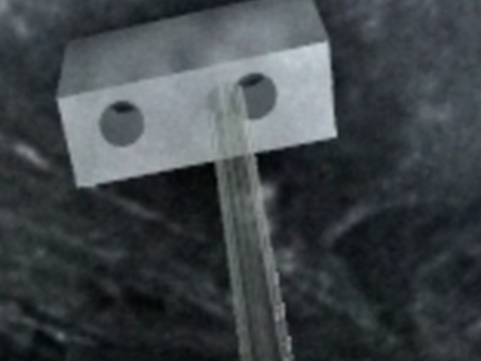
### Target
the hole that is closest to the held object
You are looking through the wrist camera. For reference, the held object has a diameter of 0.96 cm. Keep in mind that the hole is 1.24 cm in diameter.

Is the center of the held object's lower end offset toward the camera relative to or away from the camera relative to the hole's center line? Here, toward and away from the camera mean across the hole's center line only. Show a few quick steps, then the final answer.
Leading end at (225, 98), hole at (253, 97)
Gap along the axis ≈ 3.5 mm
Pushed straight in, it lands at (224, 93)
Its miss has a component of 11.0 px toward the camera
Scale that way ≈ 3.76 px/mm
Offset = 11.0 / 3.76 = 2.9 mm
Answer: Toward
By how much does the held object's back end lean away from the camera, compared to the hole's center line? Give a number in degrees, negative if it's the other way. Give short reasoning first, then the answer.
If it were straight, the held object would be seen about 20° from end-on
It's seen about 27° from end-on
Its back end leans 27 - 20 = 7° away from the camera, so its leading end points toward the camera
Answer: 7
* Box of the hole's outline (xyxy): [230, 73, 277, 120]
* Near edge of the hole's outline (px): (249, 74)
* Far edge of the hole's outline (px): (257, 119)
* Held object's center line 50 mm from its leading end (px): (241, 200)
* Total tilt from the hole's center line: 7°
